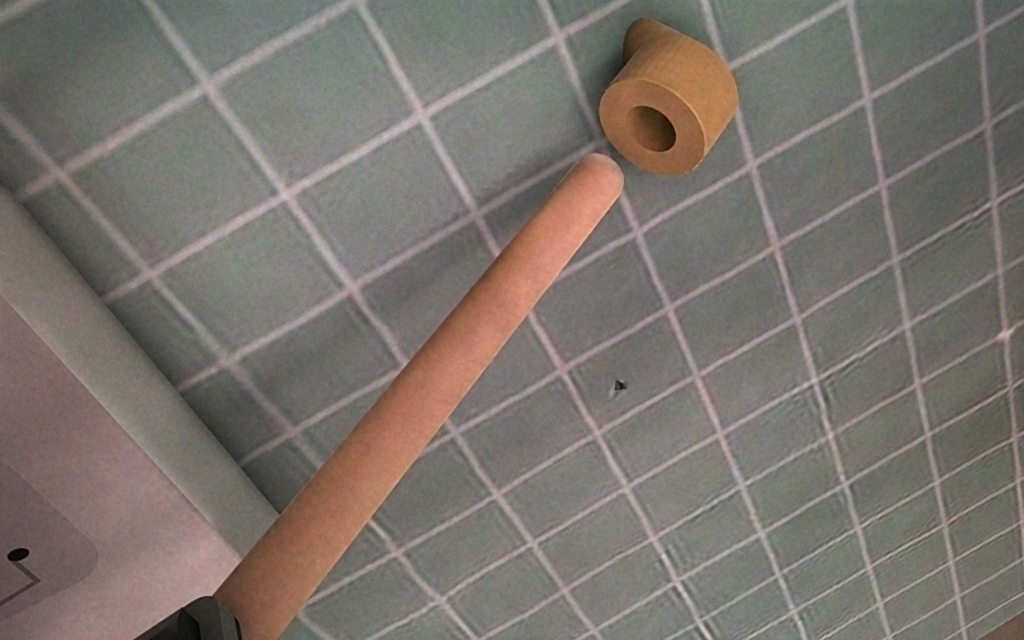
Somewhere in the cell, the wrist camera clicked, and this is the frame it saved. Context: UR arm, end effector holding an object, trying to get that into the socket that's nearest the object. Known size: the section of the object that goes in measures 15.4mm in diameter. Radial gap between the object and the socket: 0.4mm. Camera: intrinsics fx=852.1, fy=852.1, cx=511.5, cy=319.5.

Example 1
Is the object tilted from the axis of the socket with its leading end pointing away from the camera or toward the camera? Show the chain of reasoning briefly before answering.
If it were straight, the object would be seen about 53° from end-on
It's seen about 47° from end-on
Its tail end leans 53 - 47 = 6° toward the camera, so its leading end points away from the camera
=> away
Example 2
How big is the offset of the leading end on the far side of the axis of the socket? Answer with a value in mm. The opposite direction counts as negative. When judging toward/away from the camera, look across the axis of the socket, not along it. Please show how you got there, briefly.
Leading end at (604, 169), socket at (650, 129)
Gap along the axis ≈ 15.1 mm
Pushed straight in, it lands at (630, 136)
Its miss has a component of 18.2 px away from the camera
Scale that way ≈ 2.33 px/mm
Offset = 18.2 / 2.33 = 7.8 mm
=> 7.8
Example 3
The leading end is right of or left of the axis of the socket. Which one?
left
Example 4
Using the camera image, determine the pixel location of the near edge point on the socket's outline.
(662, 113)
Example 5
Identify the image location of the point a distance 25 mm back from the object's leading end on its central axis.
(561, 223)
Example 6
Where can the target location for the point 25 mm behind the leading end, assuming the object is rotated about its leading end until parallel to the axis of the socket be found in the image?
(559, 228)
